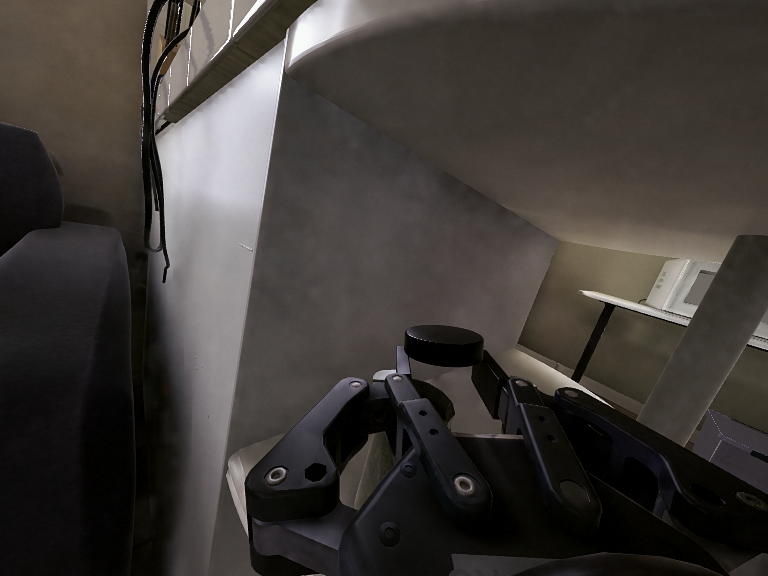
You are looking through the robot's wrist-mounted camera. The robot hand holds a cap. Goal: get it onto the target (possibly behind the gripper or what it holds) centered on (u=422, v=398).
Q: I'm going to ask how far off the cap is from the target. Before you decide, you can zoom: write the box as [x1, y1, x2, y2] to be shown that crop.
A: [320, 340, 490, 510]
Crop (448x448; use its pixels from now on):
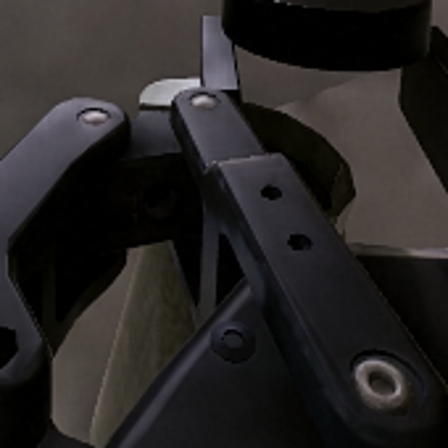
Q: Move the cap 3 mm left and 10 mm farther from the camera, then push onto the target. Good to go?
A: No. That move goes the wrong way. Swing the cap's tail end 14° right and 4° closer to the camera, pivoting on its leading end. Shift the cap 3 mm left and 10 mm closer to the camera. Then guide it straight on.
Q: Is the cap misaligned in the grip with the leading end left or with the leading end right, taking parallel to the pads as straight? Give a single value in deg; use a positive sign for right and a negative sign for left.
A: 0
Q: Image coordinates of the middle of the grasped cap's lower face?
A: (322, 34)
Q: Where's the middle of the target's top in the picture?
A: (269, 154)
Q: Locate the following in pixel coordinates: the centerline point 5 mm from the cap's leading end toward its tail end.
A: (323, 12)
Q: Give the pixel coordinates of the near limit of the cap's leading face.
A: (309, 69)
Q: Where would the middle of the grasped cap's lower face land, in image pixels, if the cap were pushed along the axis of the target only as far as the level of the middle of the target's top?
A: (287, 137)
